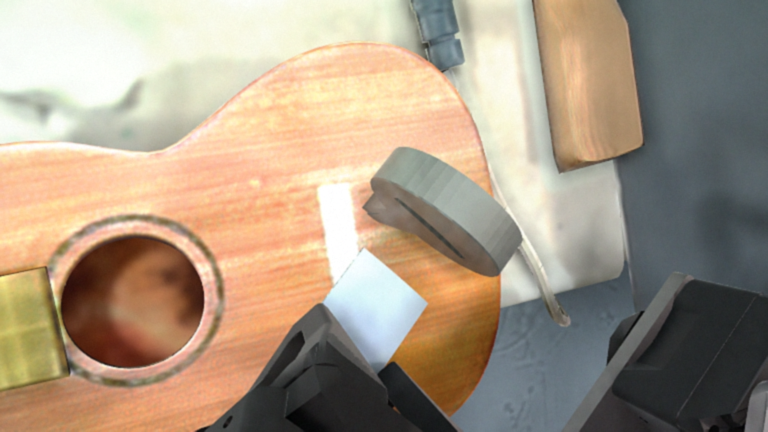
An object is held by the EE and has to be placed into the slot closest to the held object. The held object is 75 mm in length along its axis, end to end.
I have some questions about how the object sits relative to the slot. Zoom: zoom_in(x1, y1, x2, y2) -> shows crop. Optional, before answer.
zoom_in(300, 130, 560, 390)
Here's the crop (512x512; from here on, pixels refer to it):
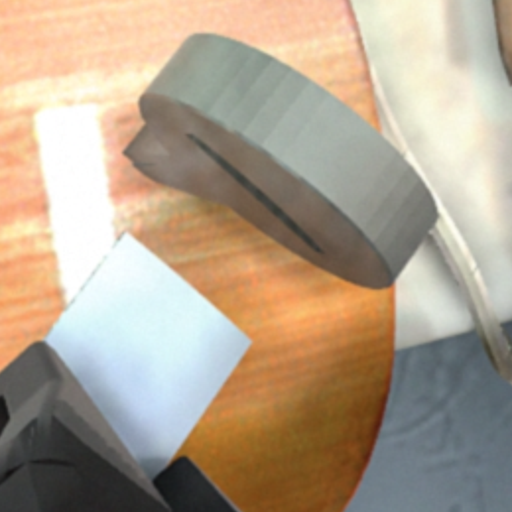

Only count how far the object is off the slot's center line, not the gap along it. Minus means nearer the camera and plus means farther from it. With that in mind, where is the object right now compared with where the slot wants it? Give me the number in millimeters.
-6.1 mm

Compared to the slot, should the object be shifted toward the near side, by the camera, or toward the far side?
Toward the far side, 6.1 mm.

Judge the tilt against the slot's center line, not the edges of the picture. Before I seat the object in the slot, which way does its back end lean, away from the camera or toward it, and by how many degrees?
Toward the camera, by 4 degrees.

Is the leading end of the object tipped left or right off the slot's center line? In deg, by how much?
1° left

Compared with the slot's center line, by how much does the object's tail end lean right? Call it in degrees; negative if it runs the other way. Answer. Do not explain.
1

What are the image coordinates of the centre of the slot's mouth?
(260, 196)

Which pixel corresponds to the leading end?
(190, 287)

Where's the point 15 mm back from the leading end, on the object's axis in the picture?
(143, 352)

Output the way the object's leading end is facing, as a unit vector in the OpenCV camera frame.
[0.58, -0.77, 0.25]

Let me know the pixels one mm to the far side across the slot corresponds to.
1.1

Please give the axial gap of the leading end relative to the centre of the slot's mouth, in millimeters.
23.5

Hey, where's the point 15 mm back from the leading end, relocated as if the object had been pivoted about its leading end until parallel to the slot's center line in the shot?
(142, 351)

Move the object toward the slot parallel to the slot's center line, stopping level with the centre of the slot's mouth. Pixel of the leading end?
(263, 190)
